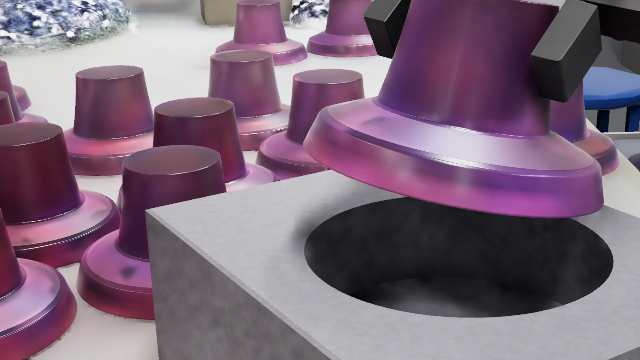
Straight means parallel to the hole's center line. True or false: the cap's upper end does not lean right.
false

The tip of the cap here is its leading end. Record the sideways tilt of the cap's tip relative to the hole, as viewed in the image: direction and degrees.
Left, 10.0°

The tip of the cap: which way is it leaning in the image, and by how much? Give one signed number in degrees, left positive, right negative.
10.0°

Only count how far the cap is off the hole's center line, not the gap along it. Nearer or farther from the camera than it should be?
farther

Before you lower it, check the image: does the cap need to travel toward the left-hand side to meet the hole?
No

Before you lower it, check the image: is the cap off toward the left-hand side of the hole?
Yes

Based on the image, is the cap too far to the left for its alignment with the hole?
Yes

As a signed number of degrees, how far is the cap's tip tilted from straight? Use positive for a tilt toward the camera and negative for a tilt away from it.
+6.2°

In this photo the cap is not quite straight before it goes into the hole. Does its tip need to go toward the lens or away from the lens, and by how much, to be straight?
Away from the lens, 6.2°
